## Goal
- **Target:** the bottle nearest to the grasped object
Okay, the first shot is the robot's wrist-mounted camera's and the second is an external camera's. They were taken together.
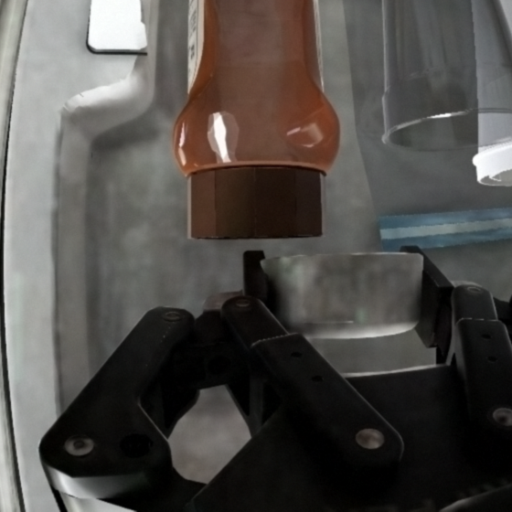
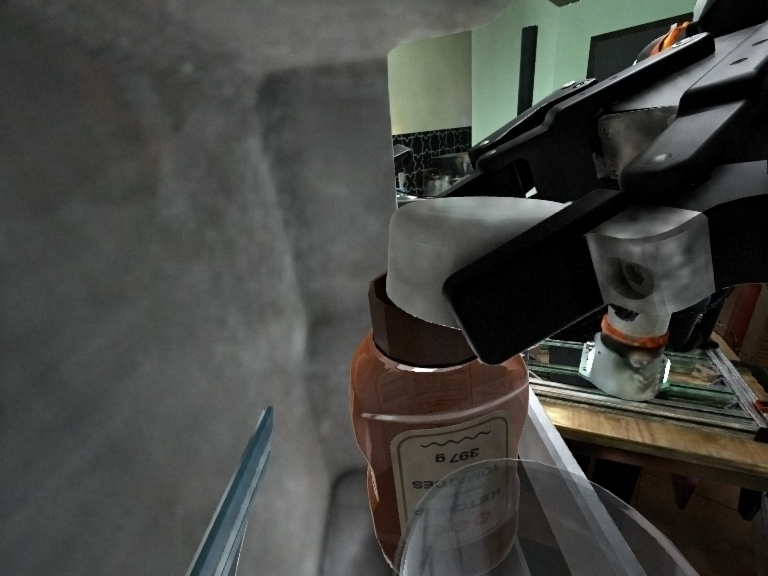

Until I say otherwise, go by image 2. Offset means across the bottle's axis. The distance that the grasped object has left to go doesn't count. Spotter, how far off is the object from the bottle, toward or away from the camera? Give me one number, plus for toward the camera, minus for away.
+24.1 mm
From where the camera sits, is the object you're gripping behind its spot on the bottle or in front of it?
In front
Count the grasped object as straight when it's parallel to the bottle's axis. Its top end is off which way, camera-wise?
Away from the camera.
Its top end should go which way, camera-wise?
Toward the camera.
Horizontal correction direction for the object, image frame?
left
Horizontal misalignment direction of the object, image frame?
right
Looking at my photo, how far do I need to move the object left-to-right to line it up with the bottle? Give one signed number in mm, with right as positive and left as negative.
-15.5 mm
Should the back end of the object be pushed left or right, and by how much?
Left, 4.7°
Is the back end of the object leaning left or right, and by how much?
Right, 4.7°
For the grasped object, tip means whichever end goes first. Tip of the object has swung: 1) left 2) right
1
